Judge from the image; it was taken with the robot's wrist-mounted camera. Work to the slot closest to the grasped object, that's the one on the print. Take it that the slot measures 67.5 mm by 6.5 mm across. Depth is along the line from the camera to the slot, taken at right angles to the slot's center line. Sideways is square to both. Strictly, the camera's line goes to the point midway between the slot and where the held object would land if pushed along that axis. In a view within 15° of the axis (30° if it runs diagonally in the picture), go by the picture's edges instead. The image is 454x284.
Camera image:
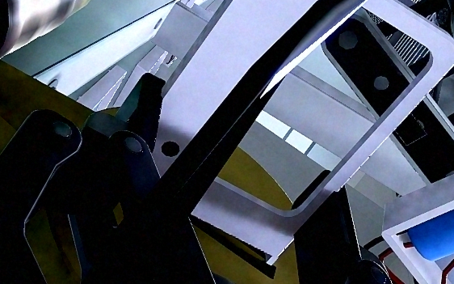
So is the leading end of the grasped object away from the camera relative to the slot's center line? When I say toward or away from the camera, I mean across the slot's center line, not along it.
No
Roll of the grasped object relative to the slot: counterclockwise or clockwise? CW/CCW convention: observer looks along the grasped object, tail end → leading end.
Counterclockwise
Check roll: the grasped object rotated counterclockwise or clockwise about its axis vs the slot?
Counterclockwise
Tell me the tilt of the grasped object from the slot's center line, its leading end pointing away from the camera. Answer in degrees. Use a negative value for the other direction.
-5
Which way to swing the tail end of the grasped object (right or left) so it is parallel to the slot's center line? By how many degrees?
2° left
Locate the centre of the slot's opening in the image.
(193, 216)
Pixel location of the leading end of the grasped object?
(189, 218)
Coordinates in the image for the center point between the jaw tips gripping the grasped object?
(232, 133)
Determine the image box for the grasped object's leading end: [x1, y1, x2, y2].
[102, 169, 271, 265]
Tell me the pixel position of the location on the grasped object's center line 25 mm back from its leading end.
(230, 167)
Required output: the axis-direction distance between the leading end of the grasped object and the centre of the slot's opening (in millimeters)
2.5
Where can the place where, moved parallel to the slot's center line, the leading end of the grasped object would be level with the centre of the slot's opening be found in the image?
(186, 223)
